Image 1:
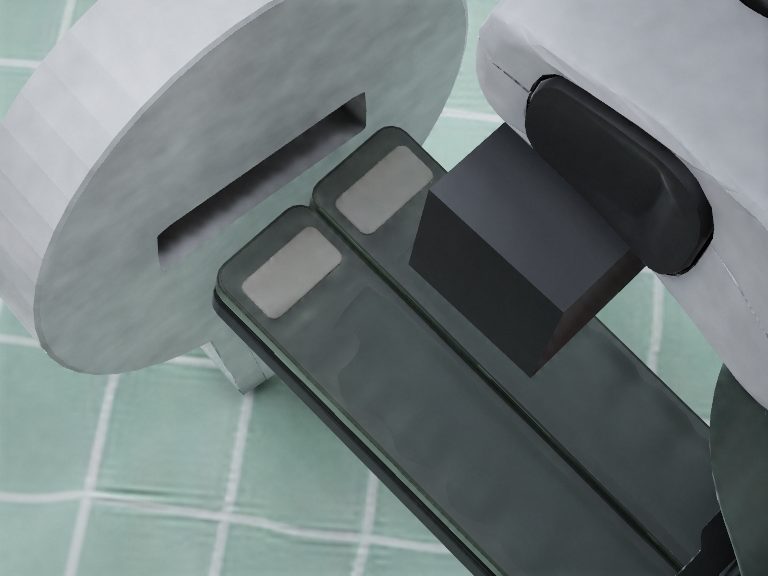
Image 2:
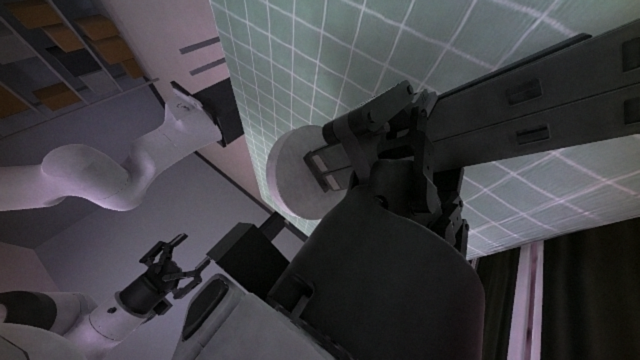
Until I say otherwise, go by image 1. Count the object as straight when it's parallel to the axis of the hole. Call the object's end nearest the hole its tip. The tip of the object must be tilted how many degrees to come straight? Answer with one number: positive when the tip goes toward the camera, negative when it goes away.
-12.0°
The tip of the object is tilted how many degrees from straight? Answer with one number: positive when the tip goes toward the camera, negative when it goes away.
+12.0°
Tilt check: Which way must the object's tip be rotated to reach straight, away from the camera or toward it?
The tip must be rotated 12.0° away from the camera.
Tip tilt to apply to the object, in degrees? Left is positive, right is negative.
-1.7°
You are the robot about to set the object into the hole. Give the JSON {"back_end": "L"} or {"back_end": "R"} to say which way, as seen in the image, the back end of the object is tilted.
{"back_end": "R"}
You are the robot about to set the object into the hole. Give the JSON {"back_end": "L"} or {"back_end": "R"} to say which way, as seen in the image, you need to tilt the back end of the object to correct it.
{"back_end": "L"}
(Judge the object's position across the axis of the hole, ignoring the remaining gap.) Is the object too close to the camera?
No.
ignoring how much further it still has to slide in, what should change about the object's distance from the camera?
make it closer
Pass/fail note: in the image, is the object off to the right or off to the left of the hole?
Off to the right
